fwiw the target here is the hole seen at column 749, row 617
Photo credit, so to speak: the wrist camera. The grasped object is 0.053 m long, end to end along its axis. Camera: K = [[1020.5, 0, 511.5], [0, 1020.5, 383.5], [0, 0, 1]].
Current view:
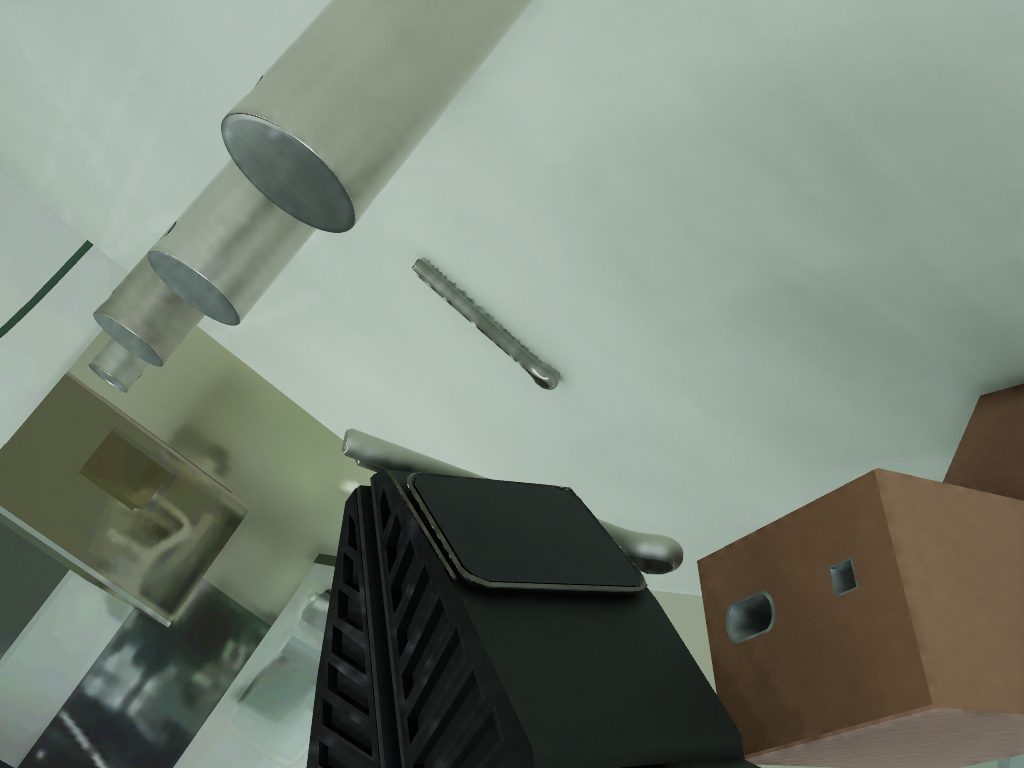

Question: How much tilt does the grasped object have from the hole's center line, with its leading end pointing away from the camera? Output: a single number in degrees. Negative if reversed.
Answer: -1
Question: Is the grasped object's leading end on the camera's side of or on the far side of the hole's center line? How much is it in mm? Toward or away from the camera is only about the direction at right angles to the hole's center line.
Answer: Far side, 7 mm
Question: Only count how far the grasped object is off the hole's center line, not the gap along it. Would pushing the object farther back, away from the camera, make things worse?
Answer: Yes
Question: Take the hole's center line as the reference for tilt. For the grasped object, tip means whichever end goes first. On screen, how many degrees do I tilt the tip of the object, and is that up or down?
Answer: 9°, up
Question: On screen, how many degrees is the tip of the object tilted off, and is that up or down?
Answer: 9°, down
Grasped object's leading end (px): (677, 562)
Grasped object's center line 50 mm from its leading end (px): (366, 451)
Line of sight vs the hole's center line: 49 degrees
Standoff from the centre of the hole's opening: 9 mm
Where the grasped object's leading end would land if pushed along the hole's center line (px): (723, 569)
